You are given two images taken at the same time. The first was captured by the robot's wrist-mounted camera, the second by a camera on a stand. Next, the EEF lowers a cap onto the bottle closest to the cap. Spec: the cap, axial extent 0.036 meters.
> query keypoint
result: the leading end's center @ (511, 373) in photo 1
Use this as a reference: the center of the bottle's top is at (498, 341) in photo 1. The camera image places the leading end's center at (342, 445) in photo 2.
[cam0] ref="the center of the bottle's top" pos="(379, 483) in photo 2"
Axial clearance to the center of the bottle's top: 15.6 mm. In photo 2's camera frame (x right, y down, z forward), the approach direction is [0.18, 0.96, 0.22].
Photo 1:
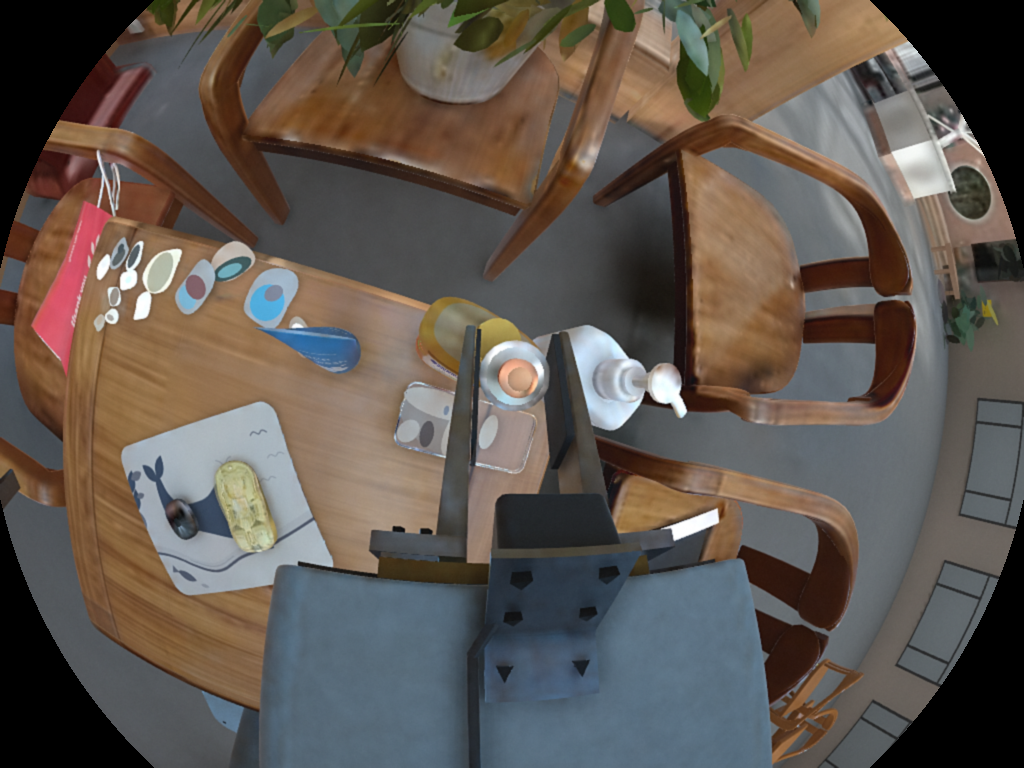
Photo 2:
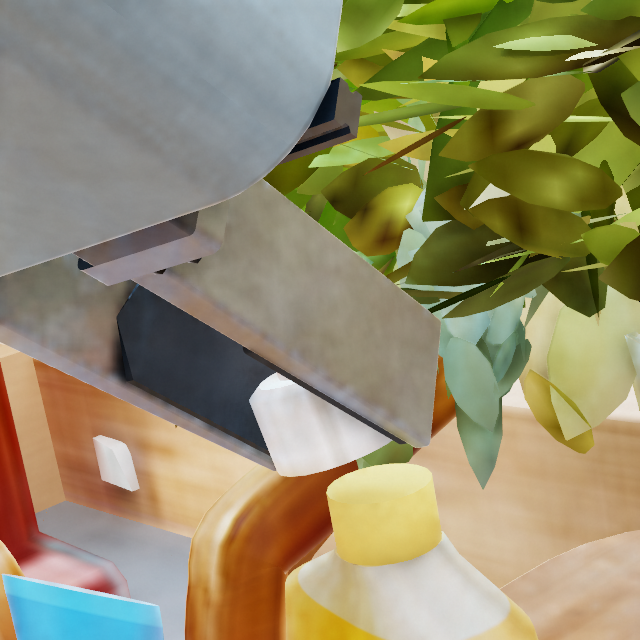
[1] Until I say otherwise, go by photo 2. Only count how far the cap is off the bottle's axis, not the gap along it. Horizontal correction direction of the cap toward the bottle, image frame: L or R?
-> R
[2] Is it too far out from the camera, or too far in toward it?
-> Too far in toward the camera, 15.2 mm.
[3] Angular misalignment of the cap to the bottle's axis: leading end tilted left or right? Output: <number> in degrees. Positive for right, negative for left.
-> 11
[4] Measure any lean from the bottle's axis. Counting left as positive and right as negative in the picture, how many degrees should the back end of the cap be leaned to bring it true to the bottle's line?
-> -11°
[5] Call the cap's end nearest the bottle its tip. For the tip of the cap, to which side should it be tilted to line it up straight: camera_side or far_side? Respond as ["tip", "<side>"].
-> ["tip", "far_side"]
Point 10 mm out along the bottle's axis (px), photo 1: (503, 340)
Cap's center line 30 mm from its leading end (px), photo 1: (518, 378)
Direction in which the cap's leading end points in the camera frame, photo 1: [-0.09, -0.09, 0.99]
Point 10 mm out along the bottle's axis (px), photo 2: (371, 443)
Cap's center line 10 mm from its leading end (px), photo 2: (326, 404)
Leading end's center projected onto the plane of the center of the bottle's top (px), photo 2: (354, 511)
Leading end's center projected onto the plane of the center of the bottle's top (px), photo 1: (503, 373)
